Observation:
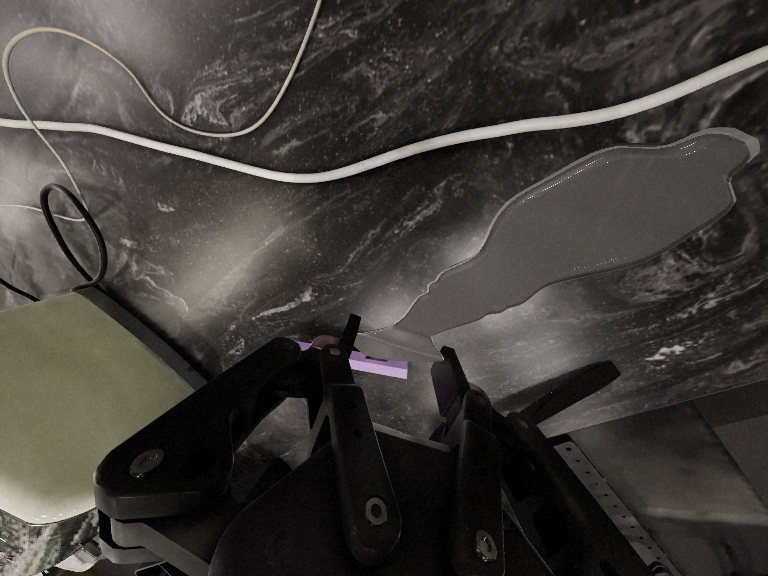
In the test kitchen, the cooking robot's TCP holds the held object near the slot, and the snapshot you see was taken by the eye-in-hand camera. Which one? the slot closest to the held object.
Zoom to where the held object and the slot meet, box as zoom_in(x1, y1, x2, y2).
zoom_in(310, 290, 410, 390)
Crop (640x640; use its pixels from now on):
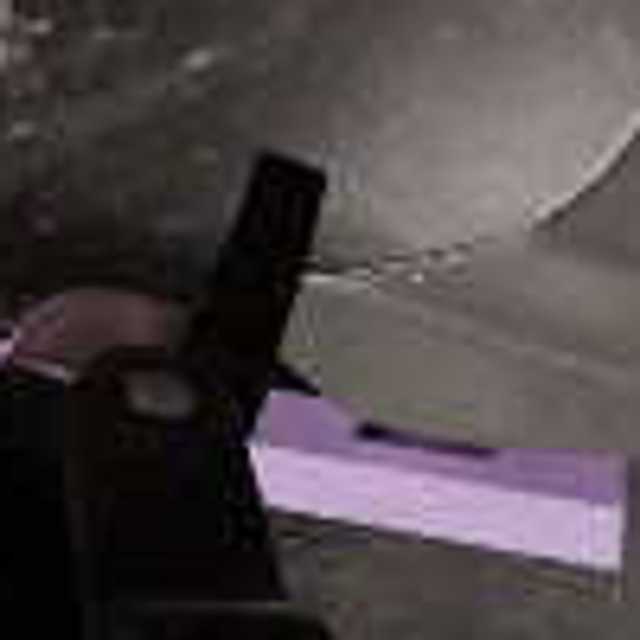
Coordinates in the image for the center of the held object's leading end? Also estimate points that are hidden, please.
x=392, y=425
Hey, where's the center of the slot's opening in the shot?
x=424, y=441
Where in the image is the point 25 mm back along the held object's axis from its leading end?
x=420, y=405
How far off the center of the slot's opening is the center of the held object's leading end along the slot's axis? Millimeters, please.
Can't tell exactly from this far: about 0 to 15 mm. A closer look would help.
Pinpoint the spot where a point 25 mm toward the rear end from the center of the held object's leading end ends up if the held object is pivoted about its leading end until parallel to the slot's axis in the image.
x=375, y=360
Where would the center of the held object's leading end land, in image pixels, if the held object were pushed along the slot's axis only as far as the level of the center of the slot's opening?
x=394, y=432
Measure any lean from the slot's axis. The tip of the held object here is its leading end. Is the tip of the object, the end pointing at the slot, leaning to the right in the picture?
No
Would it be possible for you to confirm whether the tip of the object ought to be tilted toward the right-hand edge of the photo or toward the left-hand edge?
It ought to be tilted toward the right-hand edge.
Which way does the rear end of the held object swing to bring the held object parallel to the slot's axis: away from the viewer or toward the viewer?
away
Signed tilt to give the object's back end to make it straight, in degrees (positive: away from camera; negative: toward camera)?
+19°
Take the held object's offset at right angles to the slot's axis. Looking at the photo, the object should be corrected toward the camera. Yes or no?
Yes
